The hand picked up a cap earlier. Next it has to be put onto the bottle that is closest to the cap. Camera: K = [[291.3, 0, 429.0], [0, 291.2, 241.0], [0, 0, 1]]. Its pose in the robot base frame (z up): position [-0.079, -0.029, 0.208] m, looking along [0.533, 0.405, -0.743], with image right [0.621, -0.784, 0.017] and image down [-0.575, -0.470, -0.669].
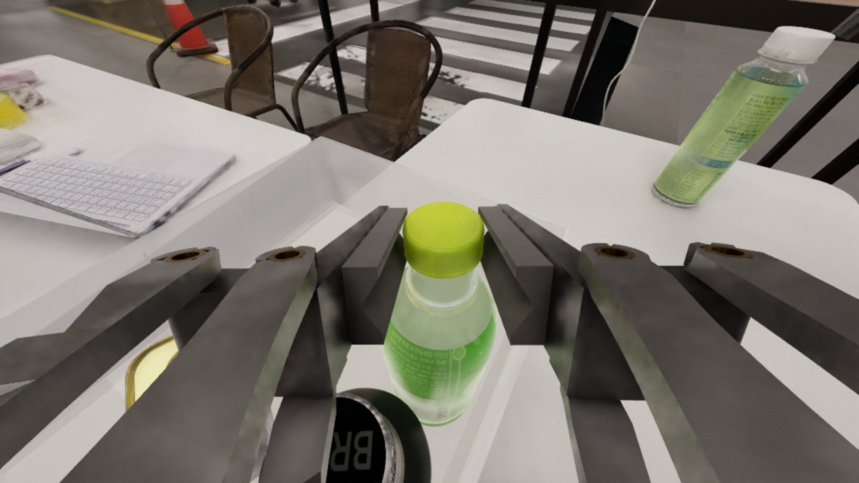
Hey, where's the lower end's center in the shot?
(443, 249)

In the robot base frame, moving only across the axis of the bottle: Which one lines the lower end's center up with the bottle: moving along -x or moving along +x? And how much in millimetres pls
2.1 mm -x

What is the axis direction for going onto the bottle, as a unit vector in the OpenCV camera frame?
[-0.02, 0.67, 0.74]

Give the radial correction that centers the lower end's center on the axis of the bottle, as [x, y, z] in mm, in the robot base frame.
[-2.1, -1.7, 0.0]

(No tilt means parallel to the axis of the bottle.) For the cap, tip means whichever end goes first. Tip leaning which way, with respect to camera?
Toward the camera.

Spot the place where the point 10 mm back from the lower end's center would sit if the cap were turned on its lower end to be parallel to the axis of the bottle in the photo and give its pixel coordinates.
(444, 231)

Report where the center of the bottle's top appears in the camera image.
(443, 258)

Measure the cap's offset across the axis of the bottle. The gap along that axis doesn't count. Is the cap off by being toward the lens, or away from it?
Away from the lens, 2.7 mm.

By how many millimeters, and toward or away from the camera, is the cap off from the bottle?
2.7 mm away from the camera.

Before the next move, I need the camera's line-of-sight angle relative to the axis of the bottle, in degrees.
39

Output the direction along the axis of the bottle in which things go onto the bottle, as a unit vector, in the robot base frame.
[0.00, 0.00, -1.00]

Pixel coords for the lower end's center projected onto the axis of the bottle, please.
(443, 254)

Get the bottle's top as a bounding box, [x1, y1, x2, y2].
[410, 235, 475, 286]

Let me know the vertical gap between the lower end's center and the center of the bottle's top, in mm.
2.8

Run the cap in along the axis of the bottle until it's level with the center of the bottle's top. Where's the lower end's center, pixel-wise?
(443, 253)

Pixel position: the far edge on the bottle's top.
(445, 235)

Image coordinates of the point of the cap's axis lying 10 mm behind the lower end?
(443, 229)

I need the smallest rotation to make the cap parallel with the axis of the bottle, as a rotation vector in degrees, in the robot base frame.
[6, -3, 0]
